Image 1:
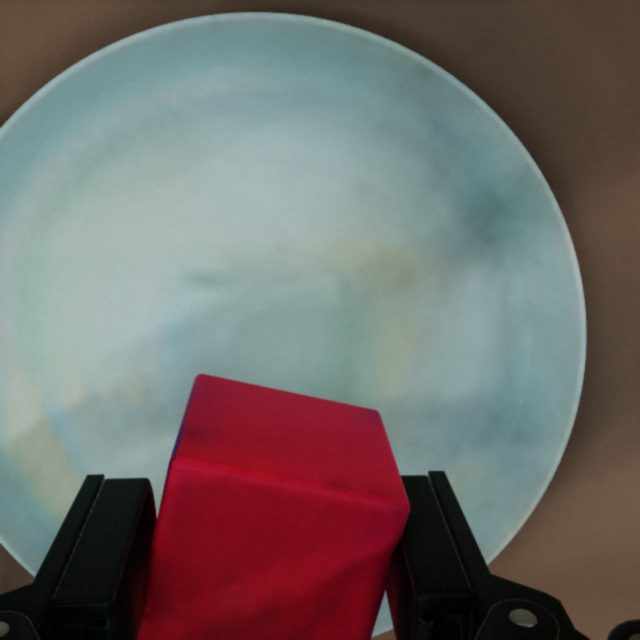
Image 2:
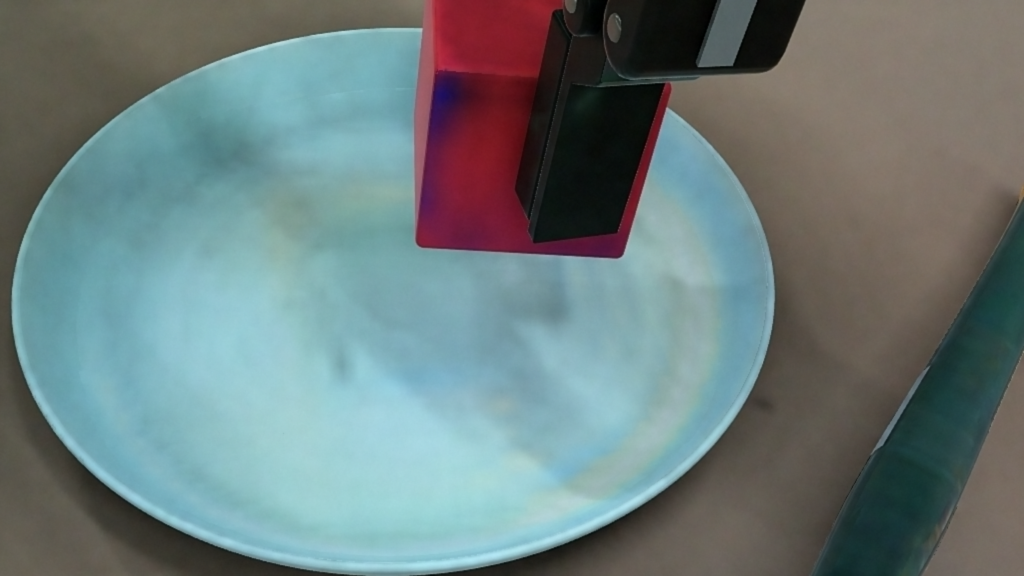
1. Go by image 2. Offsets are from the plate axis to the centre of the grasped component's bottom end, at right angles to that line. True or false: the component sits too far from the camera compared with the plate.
True
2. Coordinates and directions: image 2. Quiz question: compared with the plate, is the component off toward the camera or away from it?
Away from it
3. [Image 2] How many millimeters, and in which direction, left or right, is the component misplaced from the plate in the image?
26.9 mm, right
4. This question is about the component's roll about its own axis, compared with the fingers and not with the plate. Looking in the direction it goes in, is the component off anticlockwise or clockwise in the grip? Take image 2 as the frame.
clockwise
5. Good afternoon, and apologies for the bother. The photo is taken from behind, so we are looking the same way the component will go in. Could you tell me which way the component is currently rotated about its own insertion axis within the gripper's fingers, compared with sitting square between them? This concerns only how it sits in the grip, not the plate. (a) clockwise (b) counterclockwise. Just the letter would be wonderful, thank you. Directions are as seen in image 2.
a
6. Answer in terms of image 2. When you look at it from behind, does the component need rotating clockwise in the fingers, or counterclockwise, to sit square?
counterclockwise
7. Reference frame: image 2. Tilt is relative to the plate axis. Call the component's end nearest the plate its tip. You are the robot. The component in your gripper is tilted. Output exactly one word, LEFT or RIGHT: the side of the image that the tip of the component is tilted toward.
LEFT
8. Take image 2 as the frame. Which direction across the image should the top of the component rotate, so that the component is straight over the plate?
Left
